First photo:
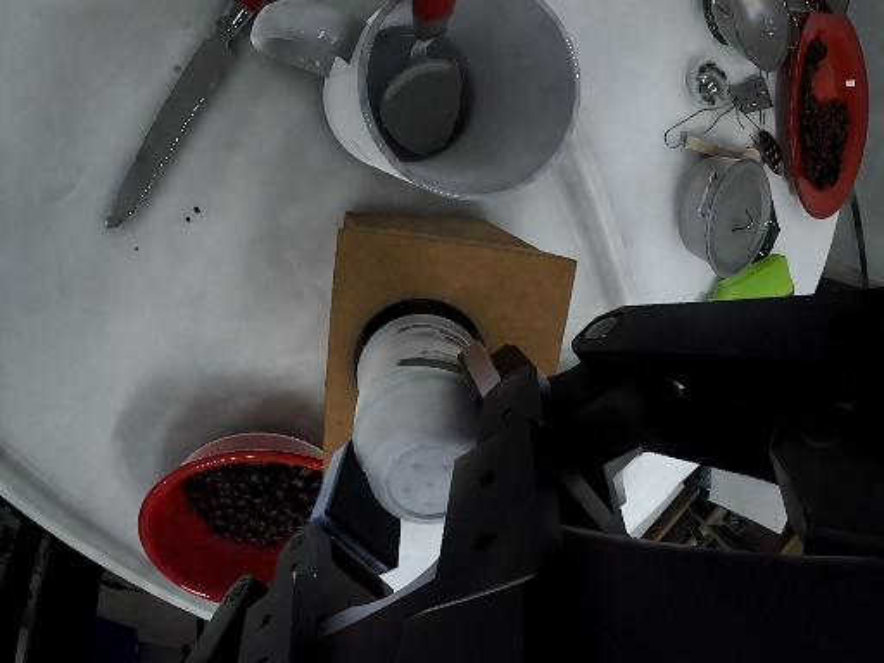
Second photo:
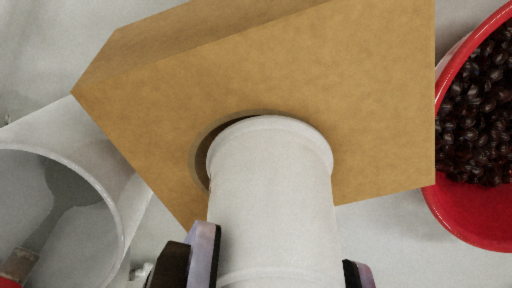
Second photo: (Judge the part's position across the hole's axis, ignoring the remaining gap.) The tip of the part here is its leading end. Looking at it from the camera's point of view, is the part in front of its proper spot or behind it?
front

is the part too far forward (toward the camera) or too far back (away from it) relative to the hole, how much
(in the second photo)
too far forward, 2 mm

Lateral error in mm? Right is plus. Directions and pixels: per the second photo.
4 mm
